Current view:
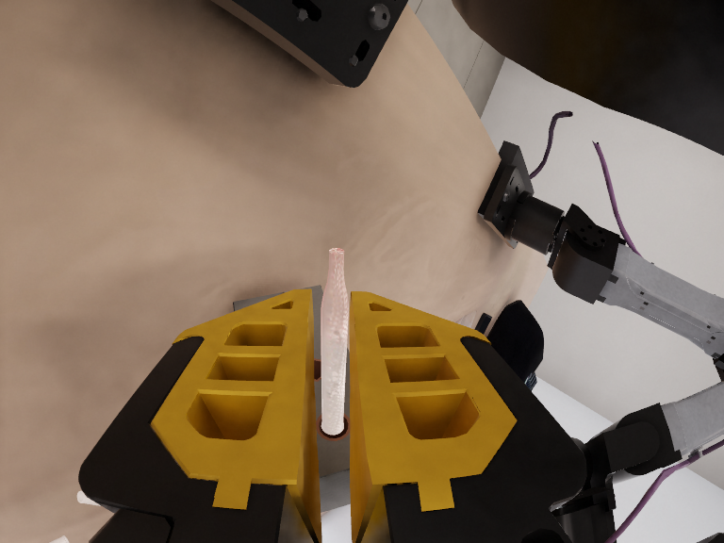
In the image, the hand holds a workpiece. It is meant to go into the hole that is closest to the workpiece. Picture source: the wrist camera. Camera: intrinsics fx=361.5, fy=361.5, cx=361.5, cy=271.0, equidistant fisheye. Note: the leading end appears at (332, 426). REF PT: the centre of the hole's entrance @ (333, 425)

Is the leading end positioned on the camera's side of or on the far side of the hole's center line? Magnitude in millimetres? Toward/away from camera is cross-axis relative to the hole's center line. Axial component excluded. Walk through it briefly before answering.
Leading end at (332, 426), hole at (333, 425)
Gap along the axis ≈ 14.6 mm
Pushed straight in, it lands at (333, 443)
Its miss has a component of 18.6 px towards the camera
Scale that way ≈ 2.41 px/mm
Offset = 18.6 / 2.41 = 7.7 mm
=> Camera's side, 7.7 mm

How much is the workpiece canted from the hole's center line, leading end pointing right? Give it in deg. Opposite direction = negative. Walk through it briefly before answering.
Leading end at (332, 426)
50 mm back along its center line: (335, 296)
If it were straight, that would be at (330, 321)
The difference has a component of 5.6 px right
At about 4.39 px/mm, that's 5.6 / 4.39 = 1.3 mm
Its rear end leans asin(1.3 / 50) = 1° that way, so its leading end points left
=> -1

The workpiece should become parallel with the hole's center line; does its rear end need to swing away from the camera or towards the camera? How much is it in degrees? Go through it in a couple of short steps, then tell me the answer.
Leading end at (332, 426)
50 mm back along its center line: (335, 296)
If it were straight, that would be at (330, 321)
The difference has a component of 26.4 px away from the camera
At about 3.07 px/mm, that's 26.4 / 3.07 = 8.6 mm
Its rear end leans asin(8.6 / 50) = 10° that way, so its leading end points towards the camera
=> Towards, 10 degrees
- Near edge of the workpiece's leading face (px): (333, 435)
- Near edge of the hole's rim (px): (333, 438)
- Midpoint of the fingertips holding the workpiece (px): (331, 310)
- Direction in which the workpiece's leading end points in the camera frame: [-0.06, 0.88, 0.48]
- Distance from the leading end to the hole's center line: 7.7 mm
